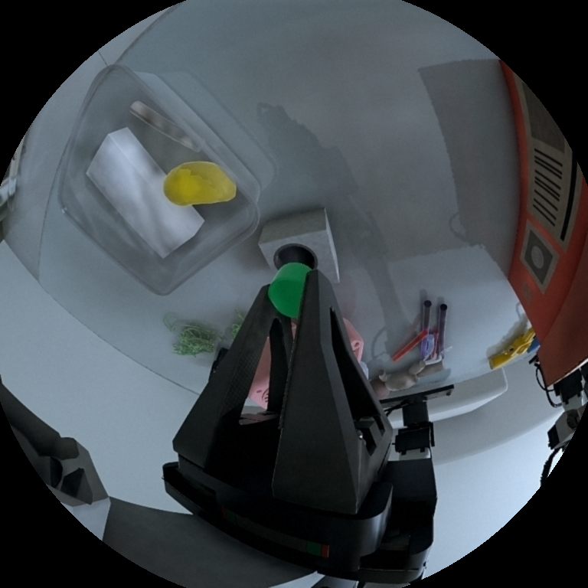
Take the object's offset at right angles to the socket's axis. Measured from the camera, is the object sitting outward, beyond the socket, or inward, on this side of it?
Inward
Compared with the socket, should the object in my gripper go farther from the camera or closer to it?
It should go farther from the camera.
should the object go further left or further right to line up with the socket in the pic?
further left
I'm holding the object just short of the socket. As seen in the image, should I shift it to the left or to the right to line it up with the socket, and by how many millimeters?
To the left, 2.3 mm
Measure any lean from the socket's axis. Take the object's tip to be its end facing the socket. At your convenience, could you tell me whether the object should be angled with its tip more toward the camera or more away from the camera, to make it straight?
Toward
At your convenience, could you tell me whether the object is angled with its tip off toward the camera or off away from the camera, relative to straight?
Away
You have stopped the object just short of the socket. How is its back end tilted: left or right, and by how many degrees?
Left, 12°
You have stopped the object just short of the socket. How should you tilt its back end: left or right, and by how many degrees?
Right, 12°
